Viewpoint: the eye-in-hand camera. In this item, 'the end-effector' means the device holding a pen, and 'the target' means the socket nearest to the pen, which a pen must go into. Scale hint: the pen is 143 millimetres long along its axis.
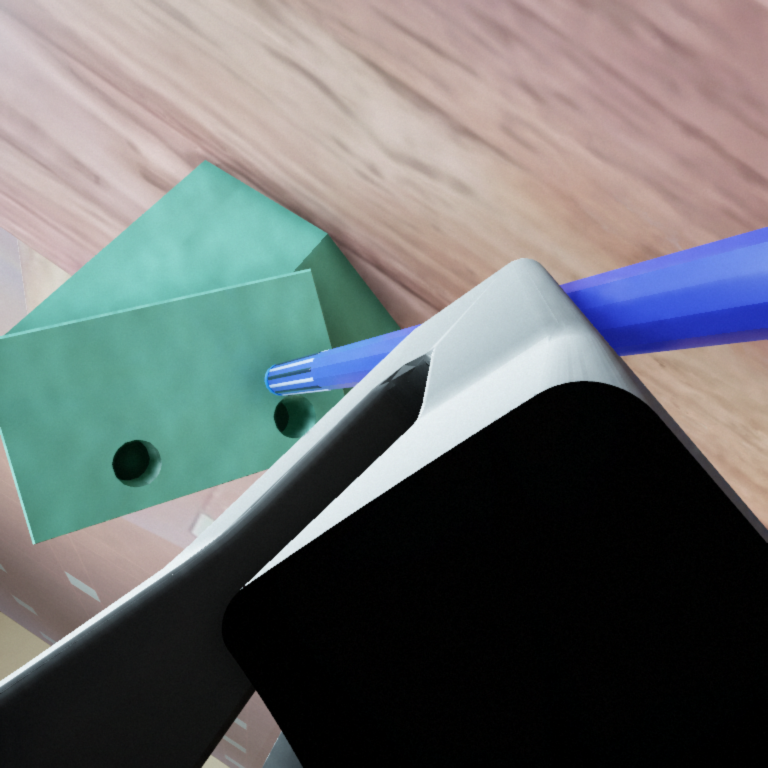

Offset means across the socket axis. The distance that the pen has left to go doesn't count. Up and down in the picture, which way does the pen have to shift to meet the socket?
Down
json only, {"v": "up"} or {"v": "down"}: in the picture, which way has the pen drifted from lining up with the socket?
{"v": "up"}
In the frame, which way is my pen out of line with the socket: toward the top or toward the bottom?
top
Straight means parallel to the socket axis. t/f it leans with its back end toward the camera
true
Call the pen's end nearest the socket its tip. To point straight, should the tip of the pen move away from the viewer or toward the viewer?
toward
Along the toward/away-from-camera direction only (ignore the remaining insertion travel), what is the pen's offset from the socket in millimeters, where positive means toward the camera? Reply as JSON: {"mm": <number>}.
{"mm": 3}
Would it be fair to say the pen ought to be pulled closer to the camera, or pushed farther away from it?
pushed
